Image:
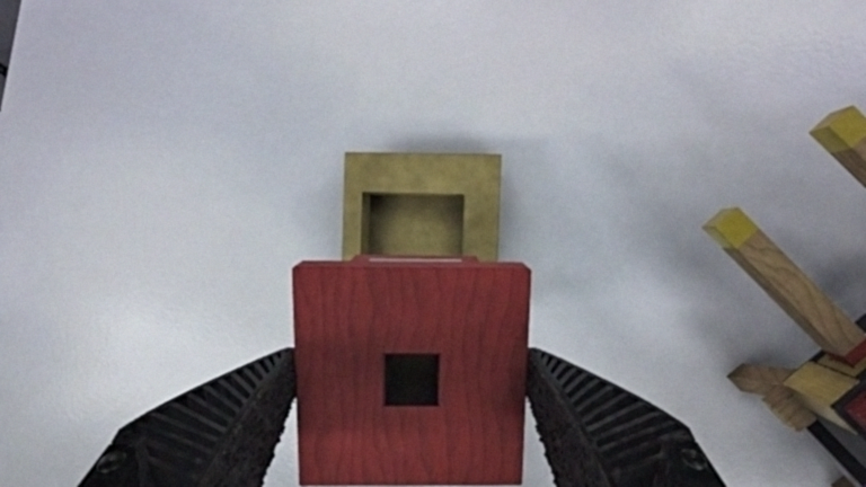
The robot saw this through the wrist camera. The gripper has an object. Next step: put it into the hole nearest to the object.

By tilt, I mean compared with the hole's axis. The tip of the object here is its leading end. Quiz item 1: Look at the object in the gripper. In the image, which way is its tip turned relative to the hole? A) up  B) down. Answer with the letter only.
A
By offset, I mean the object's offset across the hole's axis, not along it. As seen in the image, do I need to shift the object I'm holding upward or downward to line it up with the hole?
upward
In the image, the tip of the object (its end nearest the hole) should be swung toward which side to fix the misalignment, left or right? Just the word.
right
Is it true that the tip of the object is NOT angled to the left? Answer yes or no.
no
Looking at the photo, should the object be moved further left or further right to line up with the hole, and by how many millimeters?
Further left, 9 mm
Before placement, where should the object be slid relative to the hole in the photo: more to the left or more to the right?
It should be slid more to the left.
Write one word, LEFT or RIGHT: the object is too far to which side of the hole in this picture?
RIGHT
